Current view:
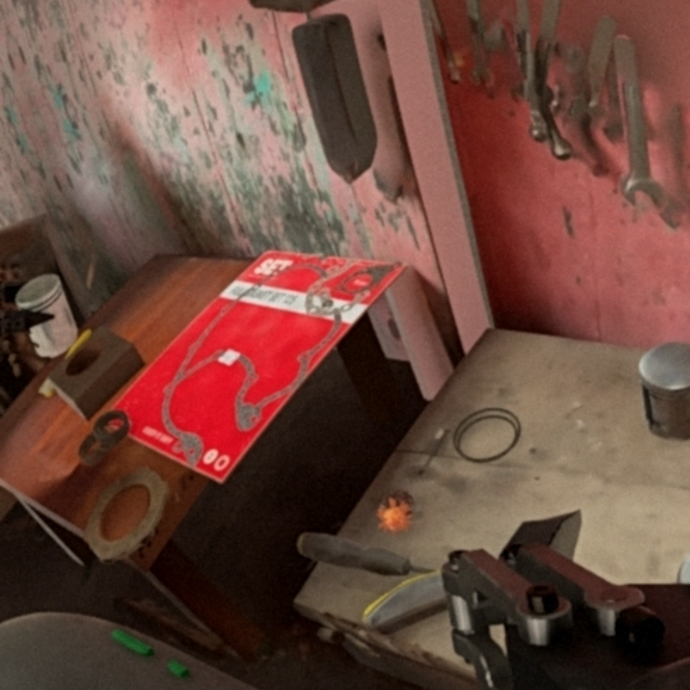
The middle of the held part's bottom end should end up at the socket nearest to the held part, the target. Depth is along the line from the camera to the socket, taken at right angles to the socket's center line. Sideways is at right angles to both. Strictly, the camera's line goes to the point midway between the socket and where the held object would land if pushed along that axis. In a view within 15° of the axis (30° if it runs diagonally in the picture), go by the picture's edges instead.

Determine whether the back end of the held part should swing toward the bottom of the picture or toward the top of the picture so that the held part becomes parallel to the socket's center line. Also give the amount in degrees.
Down, 9 degrees
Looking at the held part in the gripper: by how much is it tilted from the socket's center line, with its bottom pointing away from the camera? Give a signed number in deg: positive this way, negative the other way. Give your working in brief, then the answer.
If it were straight, the held part would be seen about 70° from end-on
It's seen about 62° from end-on
Its back end leans 70 - 62 = 8° nearer to the camera, so its bottom points further from the camera
Final answer: +8
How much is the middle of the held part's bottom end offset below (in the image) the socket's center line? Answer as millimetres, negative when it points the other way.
+16.5
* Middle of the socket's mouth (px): x=84, y=358
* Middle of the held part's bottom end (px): x=57, y=341
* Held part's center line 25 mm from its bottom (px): x=50, y=323
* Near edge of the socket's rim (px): x=89, y=366
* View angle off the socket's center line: 67 degrees
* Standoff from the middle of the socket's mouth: 32.1 mm
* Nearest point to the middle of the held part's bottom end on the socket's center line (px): x=70, y=336
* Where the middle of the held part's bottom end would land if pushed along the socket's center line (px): x=71, y=363
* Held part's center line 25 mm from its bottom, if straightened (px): x=46, y=324
